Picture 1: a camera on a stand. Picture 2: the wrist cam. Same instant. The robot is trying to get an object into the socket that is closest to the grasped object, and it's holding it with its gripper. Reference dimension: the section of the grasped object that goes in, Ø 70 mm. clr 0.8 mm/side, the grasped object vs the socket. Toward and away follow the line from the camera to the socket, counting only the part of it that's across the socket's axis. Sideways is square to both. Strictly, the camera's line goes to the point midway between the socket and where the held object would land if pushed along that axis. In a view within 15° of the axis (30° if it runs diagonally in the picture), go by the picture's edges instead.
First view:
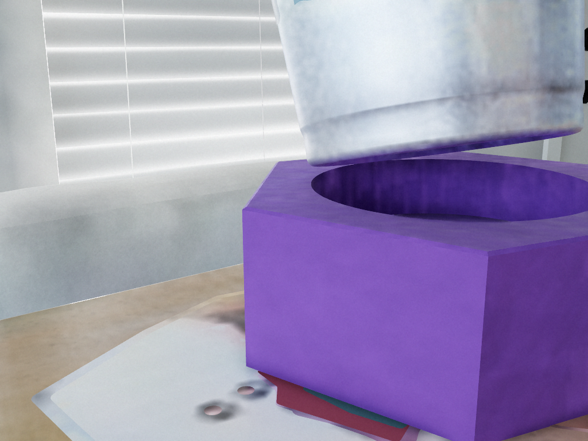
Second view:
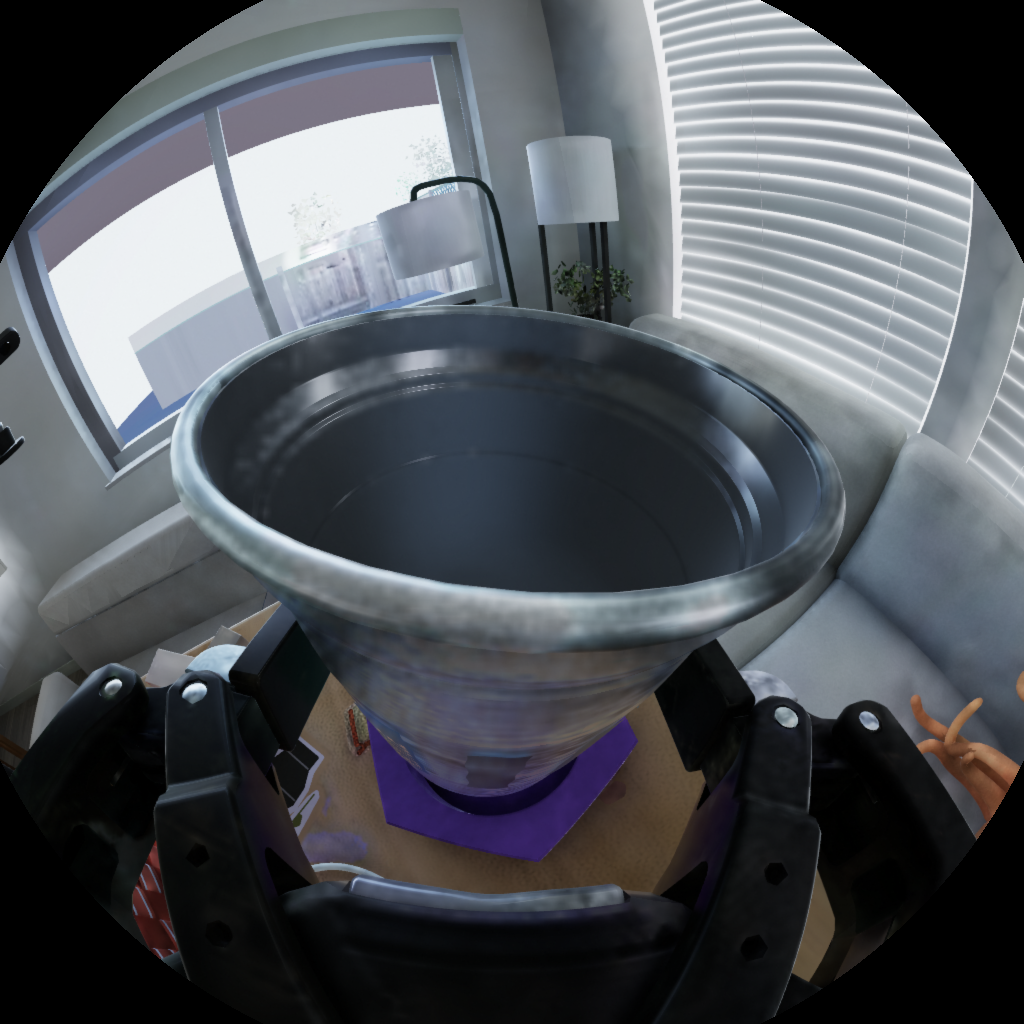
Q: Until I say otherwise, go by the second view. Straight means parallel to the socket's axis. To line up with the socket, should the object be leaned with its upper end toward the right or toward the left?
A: Its upper end should be leaned toward the left.
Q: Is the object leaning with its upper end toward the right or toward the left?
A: Its upper end is leaning toward the right.
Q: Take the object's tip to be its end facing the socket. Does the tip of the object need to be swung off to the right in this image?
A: Yes.
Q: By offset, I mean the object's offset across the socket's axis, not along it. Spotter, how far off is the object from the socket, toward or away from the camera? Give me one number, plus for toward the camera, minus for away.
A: -2.9 mm
